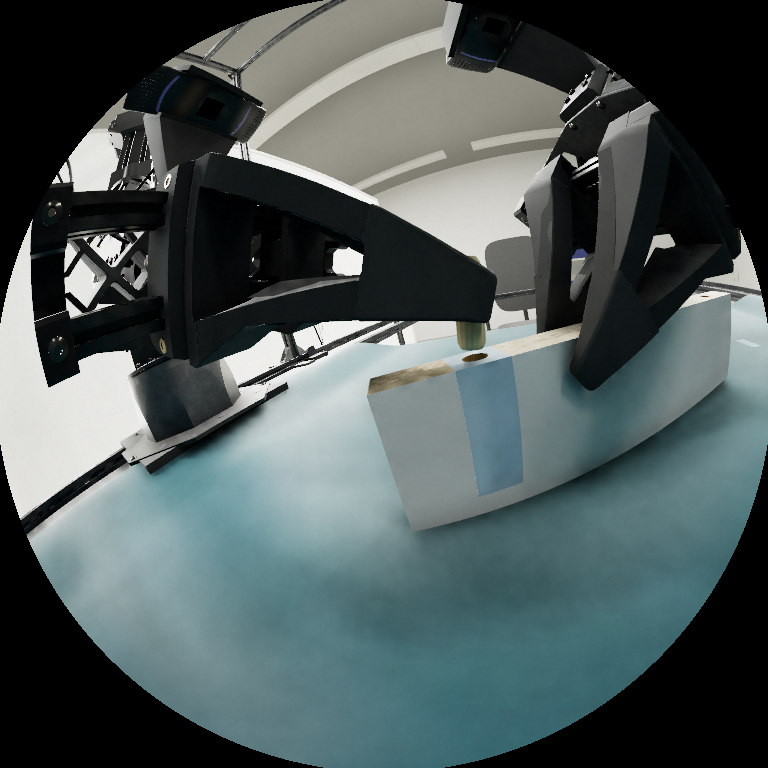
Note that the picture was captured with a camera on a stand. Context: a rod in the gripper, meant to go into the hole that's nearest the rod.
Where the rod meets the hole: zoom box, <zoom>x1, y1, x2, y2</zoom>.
<zoom>410, 290, 510, 390</zoom>
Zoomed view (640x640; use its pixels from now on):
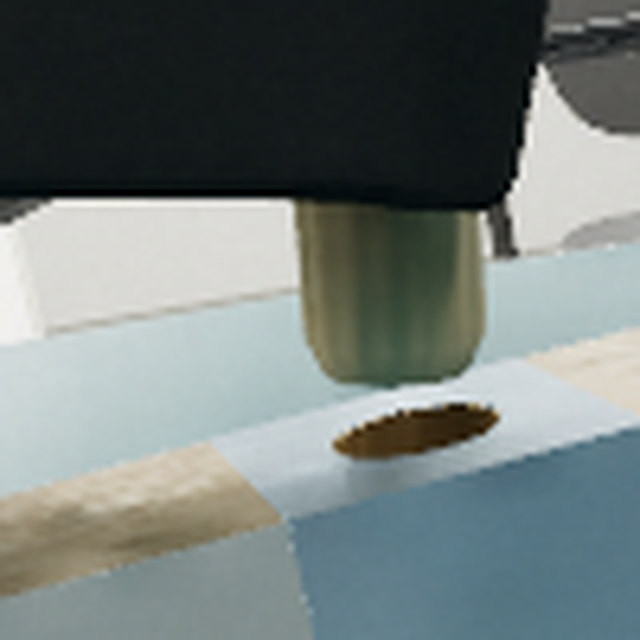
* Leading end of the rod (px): [396, 370]
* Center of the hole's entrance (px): [416, 431]
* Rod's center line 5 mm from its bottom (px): [390, 256]
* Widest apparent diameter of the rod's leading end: 181 px
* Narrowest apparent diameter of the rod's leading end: 43 px
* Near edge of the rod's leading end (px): [400, 392]
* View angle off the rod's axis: 77 degrees
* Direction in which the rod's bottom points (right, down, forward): [0.13, 0.93, 0.34]
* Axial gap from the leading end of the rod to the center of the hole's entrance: 3.8 mm
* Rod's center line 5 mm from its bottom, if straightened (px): [374, 257]
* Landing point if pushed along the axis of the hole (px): [411, 454]
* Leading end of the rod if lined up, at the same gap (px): [401, 350]
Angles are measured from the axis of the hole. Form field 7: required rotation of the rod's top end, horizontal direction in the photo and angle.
Left, 8°
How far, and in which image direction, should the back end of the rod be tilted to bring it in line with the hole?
8° to the left
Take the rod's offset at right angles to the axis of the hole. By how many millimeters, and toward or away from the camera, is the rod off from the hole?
3.8 mm toward the camera.
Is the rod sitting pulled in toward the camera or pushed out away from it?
Pulled in toward the camera, 3.8 mm.
